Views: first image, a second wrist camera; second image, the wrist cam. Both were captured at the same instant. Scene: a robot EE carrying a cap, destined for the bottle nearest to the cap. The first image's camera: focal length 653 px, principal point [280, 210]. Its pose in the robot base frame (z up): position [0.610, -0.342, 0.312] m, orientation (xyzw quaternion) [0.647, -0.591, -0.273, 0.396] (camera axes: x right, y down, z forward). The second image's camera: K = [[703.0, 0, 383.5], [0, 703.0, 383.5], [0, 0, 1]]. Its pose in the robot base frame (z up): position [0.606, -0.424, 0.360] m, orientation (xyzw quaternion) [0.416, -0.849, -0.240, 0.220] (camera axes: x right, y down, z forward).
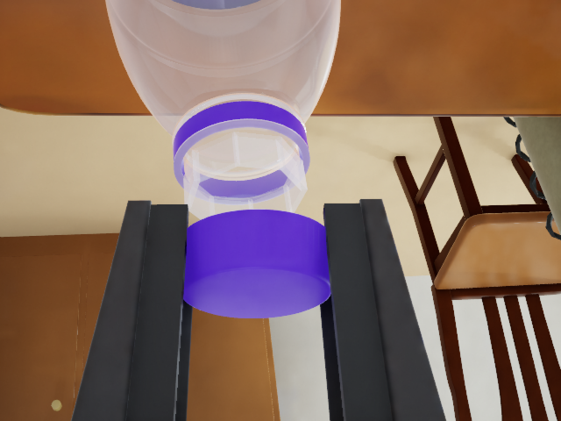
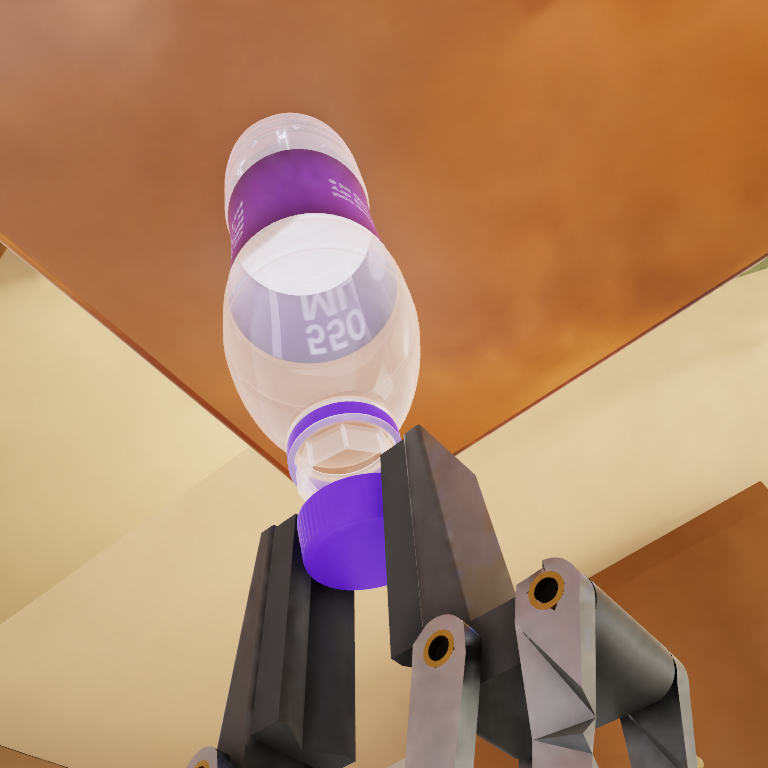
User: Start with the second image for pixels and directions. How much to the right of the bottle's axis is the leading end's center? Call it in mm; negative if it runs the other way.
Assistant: 1.5
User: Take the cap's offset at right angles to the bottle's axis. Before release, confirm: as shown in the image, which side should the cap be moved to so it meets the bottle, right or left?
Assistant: Left
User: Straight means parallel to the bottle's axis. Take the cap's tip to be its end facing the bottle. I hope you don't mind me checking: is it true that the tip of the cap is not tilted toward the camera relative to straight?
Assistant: No
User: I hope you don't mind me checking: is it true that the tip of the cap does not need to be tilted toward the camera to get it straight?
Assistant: Yes
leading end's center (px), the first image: [256, 243]
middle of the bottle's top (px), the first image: [245, 198]
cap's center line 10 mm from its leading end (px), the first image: [256, 287]
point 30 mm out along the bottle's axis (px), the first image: [259, 324]
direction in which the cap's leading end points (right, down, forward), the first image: [-0.03, -0.89, 0.46]
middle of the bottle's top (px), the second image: [351, 484]
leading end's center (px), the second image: [363, 514]
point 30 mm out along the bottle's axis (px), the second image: [369, 578]
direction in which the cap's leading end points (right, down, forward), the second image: [-0.18, -0.69, 0.70]
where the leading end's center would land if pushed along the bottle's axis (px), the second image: [357, 483]
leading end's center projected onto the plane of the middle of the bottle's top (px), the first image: [251, 200]
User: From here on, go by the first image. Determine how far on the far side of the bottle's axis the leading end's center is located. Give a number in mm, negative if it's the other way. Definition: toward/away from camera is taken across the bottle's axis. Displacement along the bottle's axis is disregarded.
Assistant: 1.0
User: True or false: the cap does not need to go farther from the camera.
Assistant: True
